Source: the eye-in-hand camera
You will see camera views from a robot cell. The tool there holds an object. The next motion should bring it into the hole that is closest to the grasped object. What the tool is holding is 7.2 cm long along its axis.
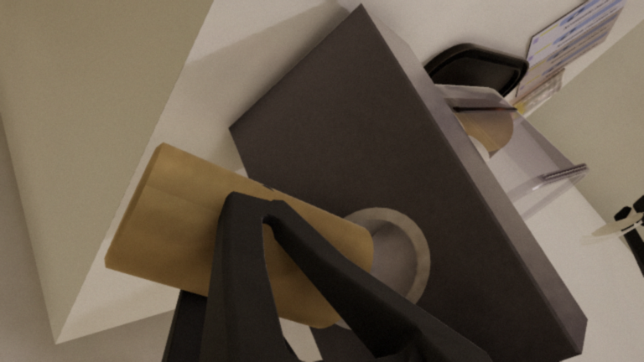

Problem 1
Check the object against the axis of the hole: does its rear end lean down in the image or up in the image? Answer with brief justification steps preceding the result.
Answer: Leading end at [338, 277]
50 mm back along its center line: [202, 228]
If it were straight, that would be at [233, 301]
The difference has a component of 82.8 px up in the image
At about 3.62 px/mm, that's 82.8 / 3.62 = 22.9 mm
Its rear end leans asin(22.9 / 50) = 27° that way, so its leading end points down in the image
So: Up
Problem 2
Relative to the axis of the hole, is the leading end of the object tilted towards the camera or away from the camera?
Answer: Towards
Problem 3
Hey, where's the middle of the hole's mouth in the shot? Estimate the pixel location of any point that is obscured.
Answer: [365, 269]
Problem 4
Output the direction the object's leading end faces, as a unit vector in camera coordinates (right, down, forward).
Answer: [0.84, 0.39, 0.38]
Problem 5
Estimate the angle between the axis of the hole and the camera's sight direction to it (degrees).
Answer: 29 degrees
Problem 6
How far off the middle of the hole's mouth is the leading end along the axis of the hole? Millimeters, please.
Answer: 18.6 mm
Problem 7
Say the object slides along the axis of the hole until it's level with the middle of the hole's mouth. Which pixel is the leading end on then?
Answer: [364, 271]
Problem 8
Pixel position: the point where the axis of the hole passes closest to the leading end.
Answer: [340, 274]
